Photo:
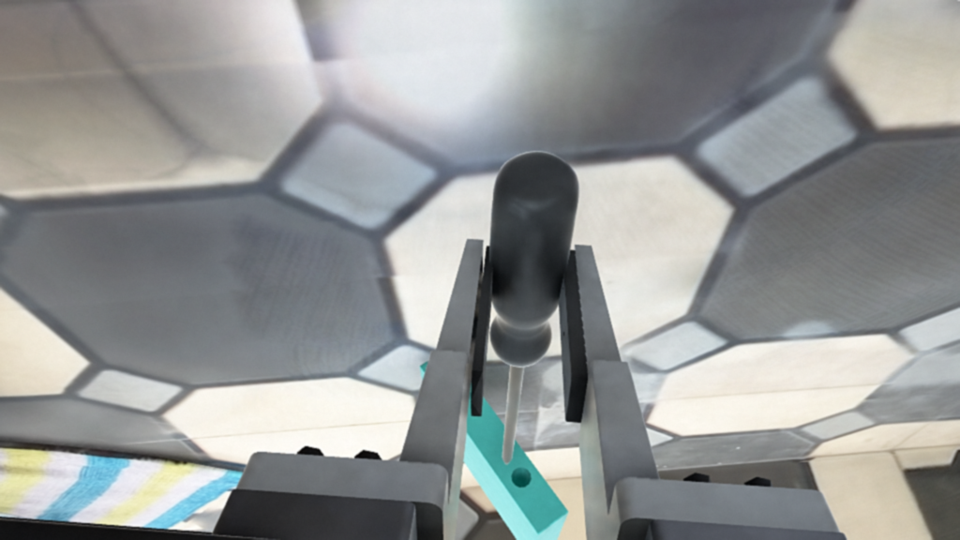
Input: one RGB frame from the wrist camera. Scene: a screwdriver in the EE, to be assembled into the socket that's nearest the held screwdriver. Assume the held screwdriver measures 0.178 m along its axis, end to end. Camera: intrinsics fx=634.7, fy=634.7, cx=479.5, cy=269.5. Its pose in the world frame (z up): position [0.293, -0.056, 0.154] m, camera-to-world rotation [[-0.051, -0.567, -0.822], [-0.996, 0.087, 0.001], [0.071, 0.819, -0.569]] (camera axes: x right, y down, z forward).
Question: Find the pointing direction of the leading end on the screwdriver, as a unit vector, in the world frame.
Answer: [-1.00, 0.05, 0.00]

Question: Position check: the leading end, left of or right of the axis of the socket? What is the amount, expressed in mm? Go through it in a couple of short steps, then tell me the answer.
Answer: Leading end at (506, 463), socket at (521, 477)
Gap along the axis ≈ 23.1 mm
Pushed straight in, it lands at (505, 479)
Its miss has a component of 15.7 px left
Scale that way ≈ 2.19 px/mm
Offset = 15.7 / 2.19 = 7.2 mm
Answer: 7.2 mm left

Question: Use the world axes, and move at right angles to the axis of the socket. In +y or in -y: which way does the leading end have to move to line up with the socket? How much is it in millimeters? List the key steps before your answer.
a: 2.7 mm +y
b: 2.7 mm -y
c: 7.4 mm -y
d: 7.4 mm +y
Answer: Move right ≈ 7.1 mm, along [-0.04, -0.98, 0.21]
Move away from the camera ≈ 2.0 mm, along [-0.01, -0.21, -0.98]
y: 7.1 × -0.98 + 2.0 × -0.21 = -7.4 mm
Answer: c

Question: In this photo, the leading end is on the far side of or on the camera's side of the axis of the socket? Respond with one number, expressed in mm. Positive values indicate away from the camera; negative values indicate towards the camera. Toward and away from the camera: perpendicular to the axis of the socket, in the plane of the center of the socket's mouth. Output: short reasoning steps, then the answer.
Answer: Leading end at (506, 463), socket at (521, 477)
Gap along the axis ≈ 23.1 mm
Pushed straight in, it lands at (505, 479)
Its miss has a component of 4.3 px towards the camera
Scale that way ≈ 2.19 px/mm
Offset = 4.3 / 2.19 = 2.0 mm
Answer: -2.0

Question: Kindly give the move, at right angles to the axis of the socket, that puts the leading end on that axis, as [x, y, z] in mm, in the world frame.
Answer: [-0.3, -7.4, -0.4]

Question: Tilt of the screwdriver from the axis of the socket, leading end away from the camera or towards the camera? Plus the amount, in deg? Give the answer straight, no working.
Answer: 0°

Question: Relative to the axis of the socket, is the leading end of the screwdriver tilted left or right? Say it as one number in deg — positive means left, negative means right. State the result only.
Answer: 1

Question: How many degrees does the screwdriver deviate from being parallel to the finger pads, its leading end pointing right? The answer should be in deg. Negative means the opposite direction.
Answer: 0
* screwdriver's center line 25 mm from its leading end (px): (508, 442)
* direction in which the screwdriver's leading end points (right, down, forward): [0.00, 0.57, 0.82]
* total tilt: 1°
